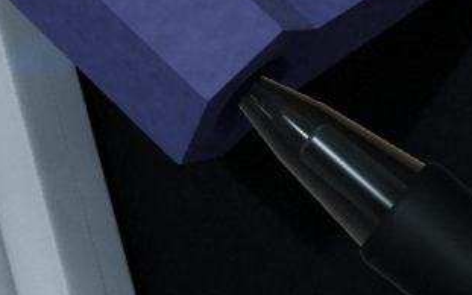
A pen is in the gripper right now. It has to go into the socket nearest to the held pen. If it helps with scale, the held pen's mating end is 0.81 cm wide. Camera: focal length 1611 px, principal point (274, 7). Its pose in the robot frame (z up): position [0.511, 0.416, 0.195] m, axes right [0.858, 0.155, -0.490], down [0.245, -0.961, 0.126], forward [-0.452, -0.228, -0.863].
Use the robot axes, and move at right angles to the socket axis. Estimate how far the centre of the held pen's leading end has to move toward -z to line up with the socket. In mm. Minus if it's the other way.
4.2
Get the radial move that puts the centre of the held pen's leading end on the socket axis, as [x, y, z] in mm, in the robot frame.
[-1.1, -2.3, -4.2]
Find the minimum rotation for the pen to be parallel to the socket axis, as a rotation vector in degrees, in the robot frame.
[-4, -9, 0]
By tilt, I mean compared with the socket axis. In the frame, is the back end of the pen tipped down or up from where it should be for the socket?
up
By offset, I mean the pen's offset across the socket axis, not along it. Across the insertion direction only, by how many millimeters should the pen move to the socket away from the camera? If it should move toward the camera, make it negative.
+4.9 mm
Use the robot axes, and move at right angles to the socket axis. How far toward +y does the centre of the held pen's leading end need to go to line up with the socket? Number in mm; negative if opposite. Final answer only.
-2.3
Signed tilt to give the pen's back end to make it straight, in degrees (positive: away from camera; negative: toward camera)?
-9°
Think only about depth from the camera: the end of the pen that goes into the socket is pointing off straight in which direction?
Toward the camera
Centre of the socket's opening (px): (251, 95)
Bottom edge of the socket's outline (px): (215, 134)
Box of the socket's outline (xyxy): [213, 55, 289, 135]
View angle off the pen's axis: 82 degrees
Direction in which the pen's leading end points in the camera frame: [-0.78, -0.61, 0.16]
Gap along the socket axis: 1.1 mm
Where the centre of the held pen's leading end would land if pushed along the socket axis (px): (243, 83)
